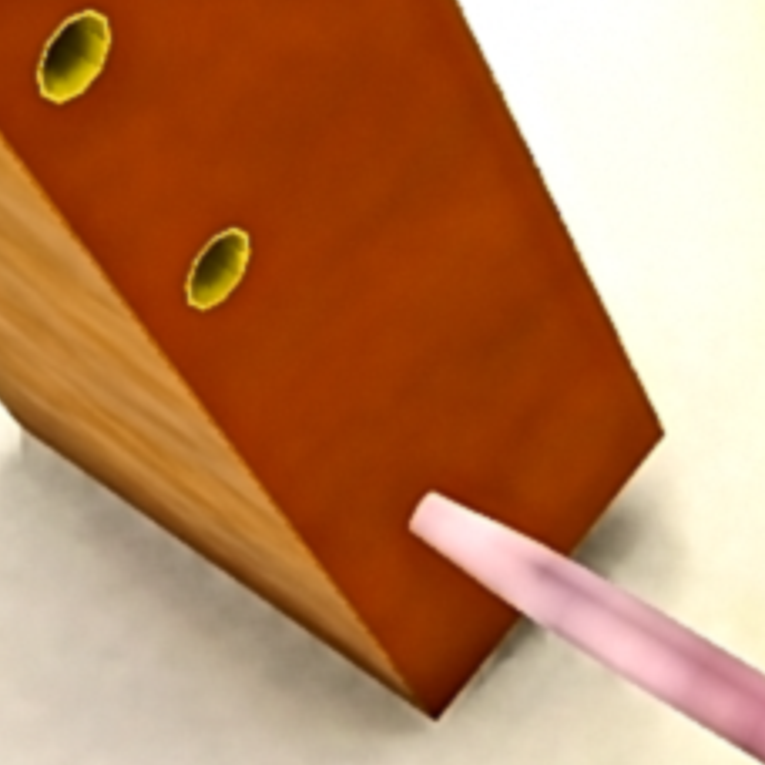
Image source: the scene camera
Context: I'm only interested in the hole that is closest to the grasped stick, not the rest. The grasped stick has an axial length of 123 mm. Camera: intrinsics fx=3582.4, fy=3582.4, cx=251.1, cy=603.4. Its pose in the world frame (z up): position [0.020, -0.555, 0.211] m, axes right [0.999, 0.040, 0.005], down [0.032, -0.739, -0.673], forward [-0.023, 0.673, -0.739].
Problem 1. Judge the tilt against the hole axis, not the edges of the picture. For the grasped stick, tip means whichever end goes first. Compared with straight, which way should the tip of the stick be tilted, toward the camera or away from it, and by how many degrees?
Away from the camera, 11°
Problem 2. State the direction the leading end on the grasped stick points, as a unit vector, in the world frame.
[-0.83, 0.54, 0.12]
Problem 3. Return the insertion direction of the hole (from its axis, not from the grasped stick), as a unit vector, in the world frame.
[-0.75, 0.66, 0.00]
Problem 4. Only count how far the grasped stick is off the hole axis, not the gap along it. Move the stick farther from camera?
Yes
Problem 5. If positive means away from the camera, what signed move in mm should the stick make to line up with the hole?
+2.5 mm
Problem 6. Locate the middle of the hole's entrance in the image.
[218, 269]
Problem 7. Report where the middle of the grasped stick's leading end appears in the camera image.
[421, 510]
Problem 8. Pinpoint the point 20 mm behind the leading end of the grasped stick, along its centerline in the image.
[716, 689]
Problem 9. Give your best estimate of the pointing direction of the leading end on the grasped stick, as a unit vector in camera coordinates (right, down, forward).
[-0.81, -0.51, 0.29]
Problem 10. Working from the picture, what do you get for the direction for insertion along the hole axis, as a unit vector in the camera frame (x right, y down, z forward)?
[-0.72, -0.51, 0.46]
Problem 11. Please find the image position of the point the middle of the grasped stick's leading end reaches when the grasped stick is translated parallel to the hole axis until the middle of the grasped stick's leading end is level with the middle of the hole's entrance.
[152, 328]
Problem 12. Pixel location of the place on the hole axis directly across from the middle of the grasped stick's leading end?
[488, 446]
